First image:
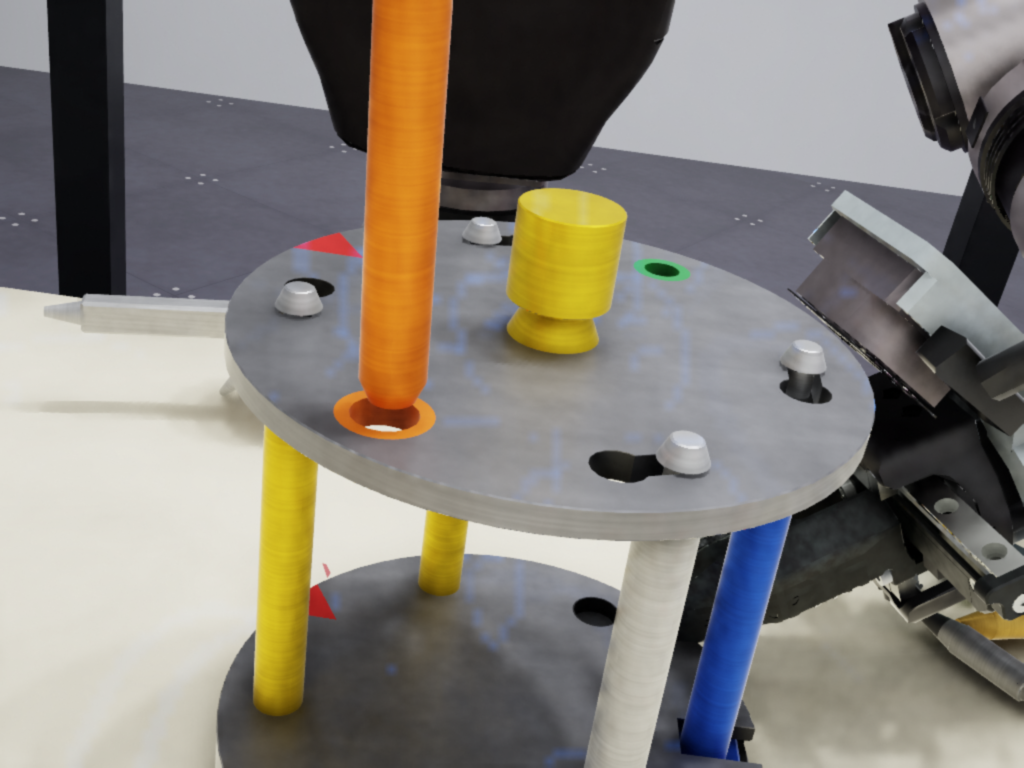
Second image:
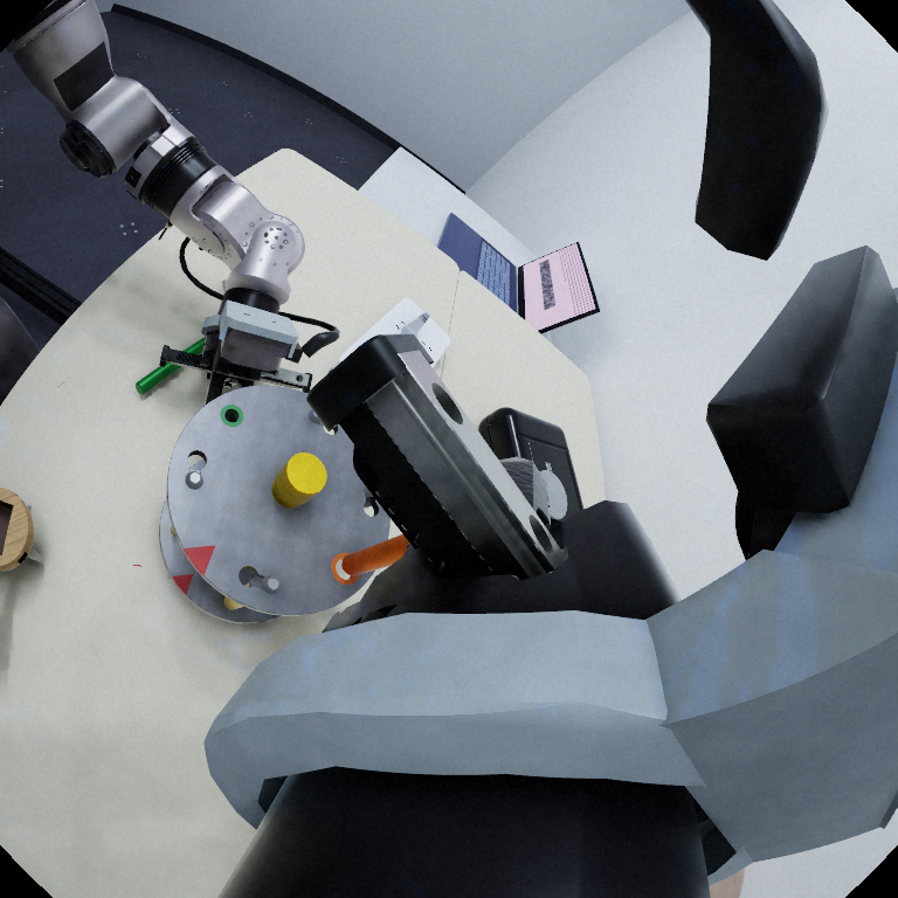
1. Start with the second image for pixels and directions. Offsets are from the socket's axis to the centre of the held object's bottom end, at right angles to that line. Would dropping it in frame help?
Yes
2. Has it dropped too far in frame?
No
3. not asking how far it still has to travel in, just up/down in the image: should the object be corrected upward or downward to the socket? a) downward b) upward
a
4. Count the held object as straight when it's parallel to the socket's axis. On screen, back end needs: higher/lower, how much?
Higher, 1.8°
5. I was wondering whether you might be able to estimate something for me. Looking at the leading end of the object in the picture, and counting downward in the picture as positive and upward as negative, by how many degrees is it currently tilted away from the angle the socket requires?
-1.8°
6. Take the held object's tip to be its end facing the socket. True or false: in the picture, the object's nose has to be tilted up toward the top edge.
False
